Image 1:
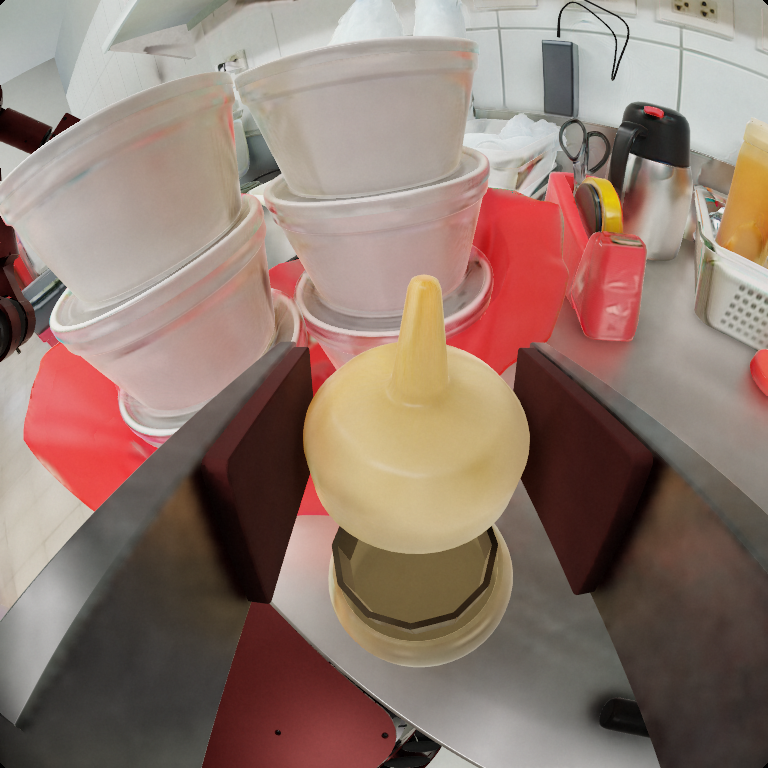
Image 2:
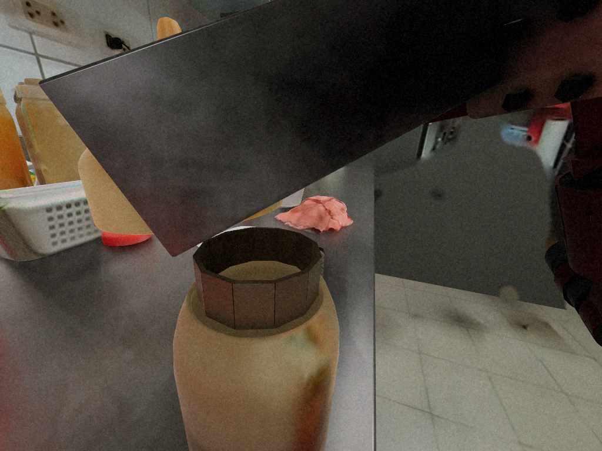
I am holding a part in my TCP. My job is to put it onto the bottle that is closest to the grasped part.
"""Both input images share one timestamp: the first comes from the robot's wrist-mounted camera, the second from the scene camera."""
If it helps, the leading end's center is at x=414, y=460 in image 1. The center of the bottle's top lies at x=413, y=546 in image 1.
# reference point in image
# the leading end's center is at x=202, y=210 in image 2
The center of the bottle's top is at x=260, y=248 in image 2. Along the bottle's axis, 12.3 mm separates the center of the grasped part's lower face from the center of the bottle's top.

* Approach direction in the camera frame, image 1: [0.14, 0.67, 0.73]
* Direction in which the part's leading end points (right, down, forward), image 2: [0.06, 0.96, 0.28]
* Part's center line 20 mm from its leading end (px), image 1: x=419, y=392
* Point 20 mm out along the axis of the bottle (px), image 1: x=405, y=512
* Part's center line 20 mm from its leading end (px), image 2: x=187, y=127
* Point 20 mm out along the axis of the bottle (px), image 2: x=259, y=181

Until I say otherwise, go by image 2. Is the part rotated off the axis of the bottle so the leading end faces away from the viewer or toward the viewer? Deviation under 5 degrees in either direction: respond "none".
Toward

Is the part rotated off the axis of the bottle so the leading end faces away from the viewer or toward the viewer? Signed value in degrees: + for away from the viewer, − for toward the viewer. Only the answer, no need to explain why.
-6

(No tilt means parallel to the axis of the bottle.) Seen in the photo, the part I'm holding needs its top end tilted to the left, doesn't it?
No
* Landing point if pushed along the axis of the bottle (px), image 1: x=418, y=487
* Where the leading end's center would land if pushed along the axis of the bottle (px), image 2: x=206, y=252

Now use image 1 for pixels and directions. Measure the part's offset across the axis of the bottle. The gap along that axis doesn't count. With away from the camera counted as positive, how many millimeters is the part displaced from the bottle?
14.4 mm
